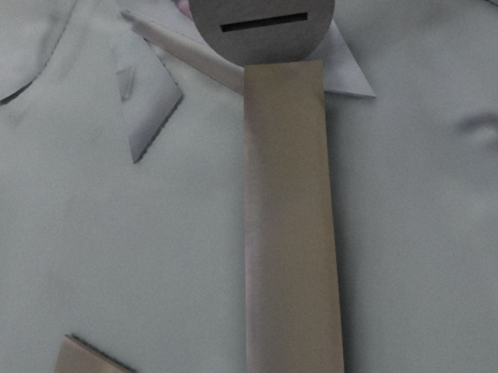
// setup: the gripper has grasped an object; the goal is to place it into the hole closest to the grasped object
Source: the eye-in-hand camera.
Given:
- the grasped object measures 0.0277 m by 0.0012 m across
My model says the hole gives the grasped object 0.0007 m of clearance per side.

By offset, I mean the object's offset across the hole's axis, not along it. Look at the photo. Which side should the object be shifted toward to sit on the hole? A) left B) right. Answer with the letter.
A

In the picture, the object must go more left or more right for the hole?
More left

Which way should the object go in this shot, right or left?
It should go left.

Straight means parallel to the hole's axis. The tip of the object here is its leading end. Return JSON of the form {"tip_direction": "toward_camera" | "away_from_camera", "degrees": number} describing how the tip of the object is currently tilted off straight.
{"tip_direction": "toward_camera", "degrees": 7}

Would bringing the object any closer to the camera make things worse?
No

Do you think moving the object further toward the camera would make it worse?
No

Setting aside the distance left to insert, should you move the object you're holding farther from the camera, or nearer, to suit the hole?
Nearer
